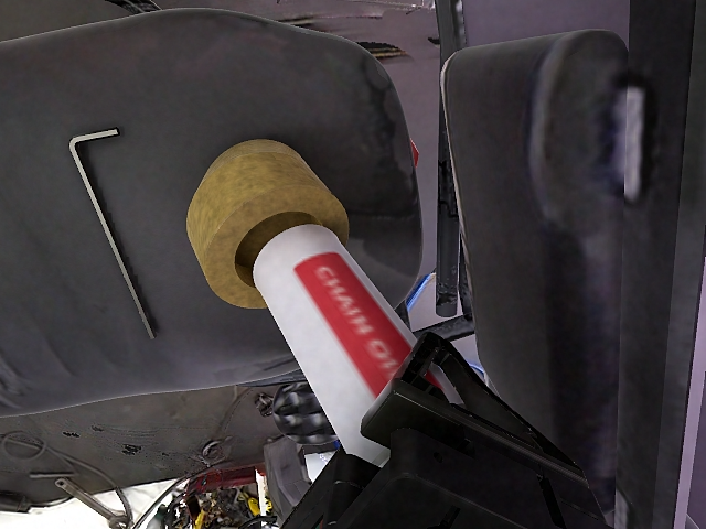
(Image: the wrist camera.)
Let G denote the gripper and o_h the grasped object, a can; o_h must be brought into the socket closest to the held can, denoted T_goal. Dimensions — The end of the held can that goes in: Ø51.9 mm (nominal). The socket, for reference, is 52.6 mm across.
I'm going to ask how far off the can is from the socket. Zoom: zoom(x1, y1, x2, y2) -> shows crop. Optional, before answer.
zoom(180, 150, 440, 410)
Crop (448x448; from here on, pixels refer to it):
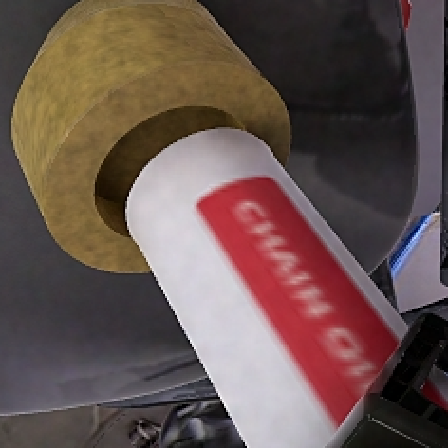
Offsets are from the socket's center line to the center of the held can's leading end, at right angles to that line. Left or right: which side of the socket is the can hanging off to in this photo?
right
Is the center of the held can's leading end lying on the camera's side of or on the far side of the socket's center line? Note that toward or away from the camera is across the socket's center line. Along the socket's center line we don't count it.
far side
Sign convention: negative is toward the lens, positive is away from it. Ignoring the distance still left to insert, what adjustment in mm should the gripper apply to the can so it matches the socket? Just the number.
-9.2
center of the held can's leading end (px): (202, 193)
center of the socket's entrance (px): (176, 177)
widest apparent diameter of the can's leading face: 162 px
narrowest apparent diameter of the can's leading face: 109 px
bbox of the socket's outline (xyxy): [94, 105, 251, 240]
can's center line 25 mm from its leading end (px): (236, 245)
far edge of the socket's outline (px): (207, 222)
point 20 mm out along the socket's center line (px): (202, 217)
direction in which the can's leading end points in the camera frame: [-0.49, -0.62, 0.61]
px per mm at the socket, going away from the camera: 2.3
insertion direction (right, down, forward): [-0.49, -0.62, 0.62]
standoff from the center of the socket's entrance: 3.5 mm
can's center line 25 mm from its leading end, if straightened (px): (236, 244)
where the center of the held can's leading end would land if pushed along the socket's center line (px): (198, 187)
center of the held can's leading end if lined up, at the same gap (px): (181, 183)
